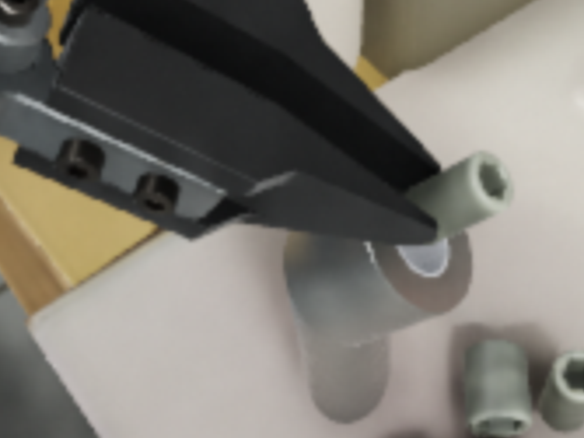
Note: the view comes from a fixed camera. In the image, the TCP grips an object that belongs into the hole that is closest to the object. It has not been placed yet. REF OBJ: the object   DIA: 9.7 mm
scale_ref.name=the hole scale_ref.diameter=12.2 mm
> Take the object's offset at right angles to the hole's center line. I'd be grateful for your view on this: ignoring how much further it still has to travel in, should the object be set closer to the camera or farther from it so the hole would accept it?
farther

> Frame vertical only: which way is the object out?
Toward the top

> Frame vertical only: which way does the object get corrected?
Toward the bottom

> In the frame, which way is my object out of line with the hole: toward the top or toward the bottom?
top
